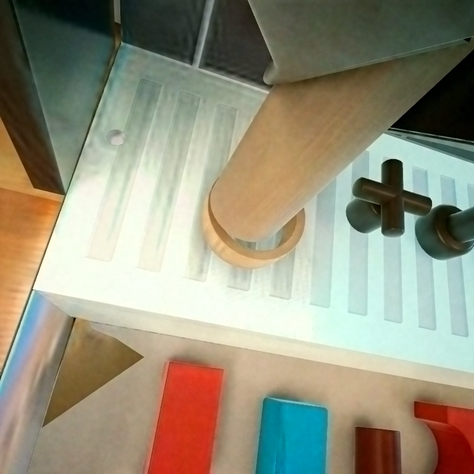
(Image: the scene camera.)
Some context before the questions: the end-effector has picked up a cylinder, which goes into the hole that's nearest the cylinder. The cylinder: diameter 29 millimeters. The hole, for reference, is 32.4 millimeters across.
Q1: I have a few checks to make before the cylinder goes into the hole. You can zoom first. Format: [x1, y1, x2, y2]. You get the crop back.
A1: [110, 40, 400, 330]
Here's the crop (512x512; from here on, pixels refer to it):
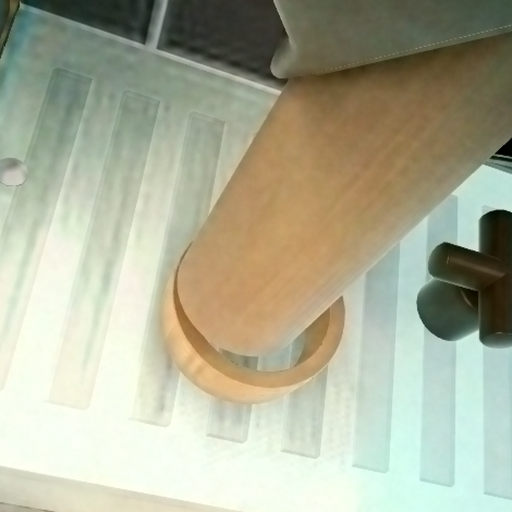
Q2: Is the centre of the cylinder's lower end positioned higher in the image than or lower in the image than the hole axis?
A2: Lower
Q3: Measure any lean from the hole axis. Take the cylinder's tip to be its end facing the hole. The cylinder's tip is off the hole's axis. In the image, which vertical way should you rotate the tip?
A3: Up
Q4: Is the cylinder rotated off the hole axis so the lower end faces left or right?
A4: Left
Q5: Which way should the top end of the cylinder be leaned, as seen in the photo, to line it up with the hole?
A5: Left
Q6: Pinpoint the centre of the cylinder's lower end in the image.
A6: (241,294)
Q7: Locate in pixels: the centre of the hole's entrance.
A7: (262,300)
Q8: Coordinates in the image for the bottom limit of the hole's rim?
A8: (263,371)
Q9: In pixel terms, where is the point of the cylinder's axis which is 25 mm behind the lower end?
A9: (296,226)
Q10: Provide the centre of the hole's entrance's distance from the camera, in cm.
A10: 13.9 cm
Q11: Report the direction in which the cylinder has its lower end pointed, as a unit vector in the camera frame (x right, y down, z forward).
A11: [-0.37, 0.42, 0.83]
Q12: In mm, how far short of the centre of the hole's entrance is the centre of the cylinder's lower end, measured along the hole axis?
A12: 4 mm
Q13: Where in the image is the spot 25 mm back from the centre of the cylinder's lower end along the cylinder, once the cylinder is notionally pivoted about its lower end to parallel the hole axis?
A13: (284,239)
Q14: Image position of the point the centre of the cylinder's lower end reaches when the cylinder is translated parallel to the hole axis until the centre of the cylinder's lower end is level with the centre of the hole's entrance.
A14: (236,301)
